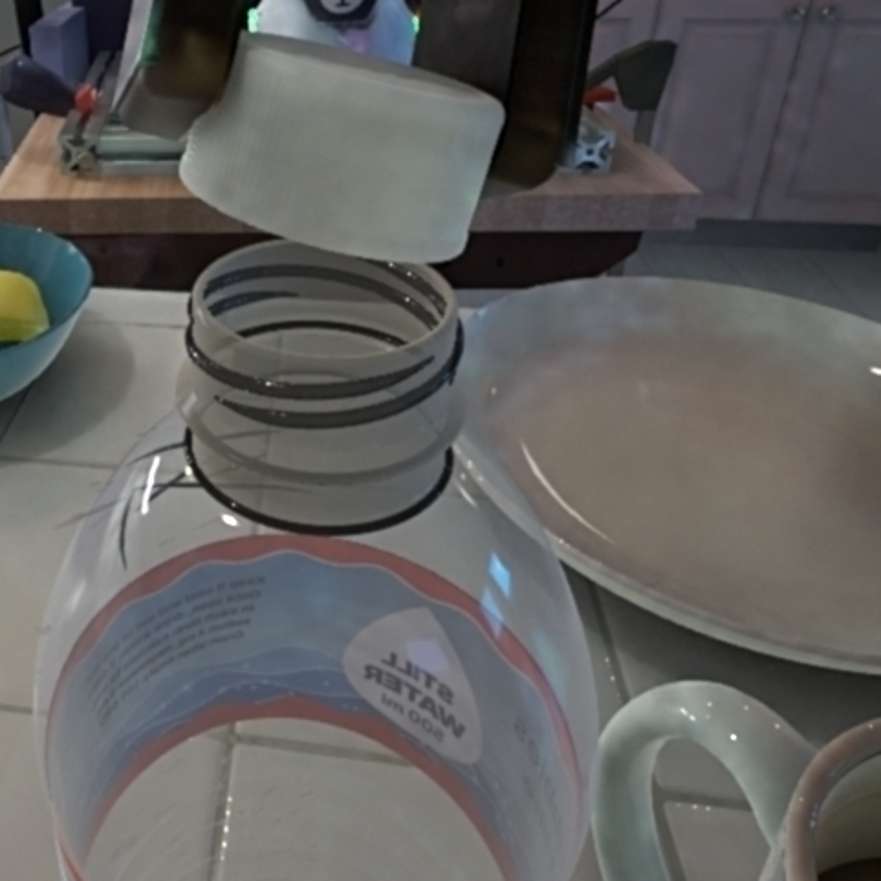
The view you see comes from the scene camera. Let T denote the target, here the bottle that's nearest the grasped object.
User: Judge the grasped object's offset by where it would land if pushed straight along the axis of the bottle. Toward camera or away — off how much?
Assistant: 1.7 mm away from the camera.

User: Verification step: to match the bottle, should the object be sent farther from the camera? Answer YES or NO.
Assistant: NO

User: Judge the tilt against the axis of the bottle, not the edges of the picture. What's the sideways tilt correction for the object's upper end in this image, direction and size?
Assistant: Left, 13°

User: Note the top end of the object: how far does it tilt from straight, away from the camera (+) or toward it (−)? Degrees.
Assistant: 8°

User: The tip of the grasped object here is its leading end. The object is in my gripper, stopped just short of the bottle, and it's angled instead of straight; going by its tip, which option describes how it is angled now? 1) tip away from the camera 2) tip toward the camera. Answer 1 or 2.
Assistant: 2

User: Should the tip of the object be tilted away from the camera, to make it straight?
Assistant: Yes

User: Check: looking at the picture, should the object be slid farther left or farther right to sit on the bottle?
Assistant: Farther right

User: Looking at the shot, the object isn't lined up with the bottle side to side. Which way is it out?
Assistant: Left

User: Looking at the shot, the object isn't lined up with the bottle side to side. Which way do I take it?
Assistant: Right
